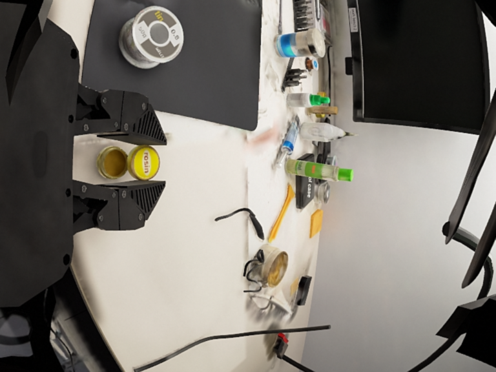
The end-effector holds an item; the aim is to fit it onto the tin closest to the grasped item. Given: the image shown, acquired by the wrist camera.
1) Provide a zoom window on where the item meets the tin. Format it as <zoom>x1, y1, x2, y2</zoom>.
<zoom>100, 120, 200, 220</zoom>
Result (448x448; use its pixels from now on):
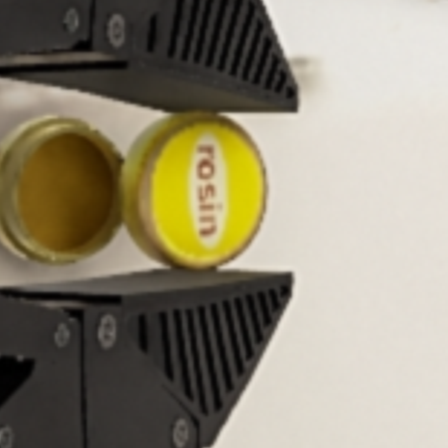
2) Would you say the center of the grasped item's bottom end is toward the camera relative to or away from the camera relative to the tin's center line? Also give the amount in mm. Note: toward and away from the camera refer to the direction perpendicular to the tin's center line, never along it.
away, 15.2 mm
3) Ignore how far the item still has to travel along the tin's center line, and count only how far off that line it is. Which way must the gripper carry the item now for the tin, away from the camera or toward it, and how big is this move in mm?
Toward the camera, 15.2 mm.
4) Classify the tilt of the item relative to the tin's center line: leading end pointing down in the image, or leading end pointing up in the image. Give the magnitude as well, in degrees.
down, 4 degrees
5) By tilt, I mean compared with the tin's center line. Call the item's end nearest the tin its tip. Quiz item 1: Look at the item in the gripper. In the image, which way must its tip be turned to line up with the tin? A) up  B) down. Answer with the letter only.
A
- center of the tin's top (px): (73, 193)
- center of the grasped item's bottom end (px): (185, 190)
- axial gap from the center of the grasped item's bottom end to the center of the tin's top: 19.4 mm
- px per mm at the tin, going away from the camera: 4.4
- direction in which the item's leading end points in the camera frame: [-0.83, -0.07, 0.56]
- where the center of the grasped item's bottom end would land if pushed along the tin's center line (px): (140, 184)
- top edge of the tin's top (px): (84, 126)
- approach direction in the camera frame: [-0.80, -0.14, 0.58]
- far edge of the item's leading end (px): (247, 201)
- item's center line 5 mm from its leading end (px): (199, 190)
